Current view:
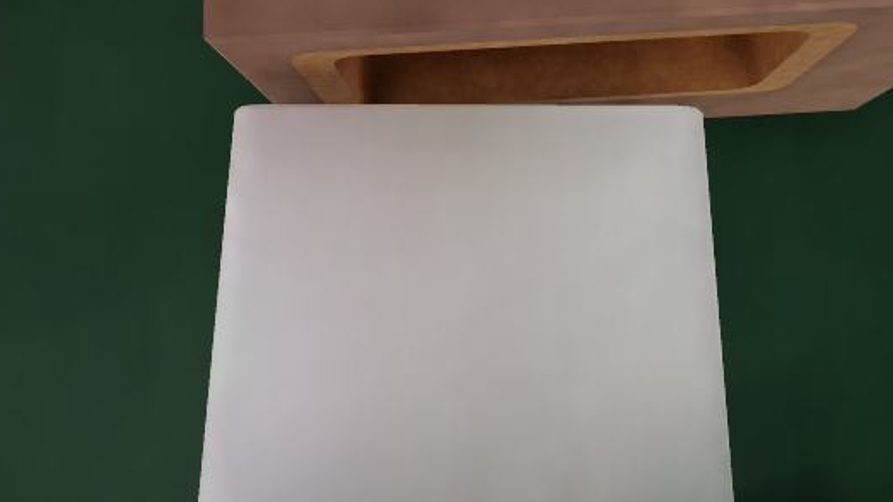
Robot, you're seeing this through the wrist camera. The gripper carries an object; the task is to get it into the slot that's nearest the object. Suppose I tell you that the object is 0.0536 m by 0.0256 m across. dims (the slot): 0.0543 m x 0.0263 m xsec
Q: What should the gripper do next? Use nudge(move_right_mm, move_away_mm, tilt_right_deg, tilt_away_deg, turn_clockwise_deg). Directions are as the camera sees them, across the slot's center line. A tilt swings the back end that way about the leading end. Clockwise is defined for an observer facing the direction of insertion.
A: nudge(12.4, -1.0, 3, 7, -2)
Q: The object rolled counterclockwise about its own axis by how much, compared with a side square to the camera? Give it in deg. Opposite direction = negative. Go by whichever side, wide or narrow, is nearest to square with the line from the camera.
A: 0.6
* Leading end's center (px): (469, 140)
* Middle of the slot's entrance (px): (564, 74)
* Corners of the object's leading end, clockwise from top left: (228, 103), (708, 104), (663, 169), (277, 168)
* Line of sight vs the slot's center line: 75.1 deg
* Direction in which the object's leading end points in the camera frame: [0.00, -0.95, 0.31]
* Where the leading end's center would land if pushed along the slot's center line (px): (466, 82)
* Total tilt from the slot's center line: 7.9 deg
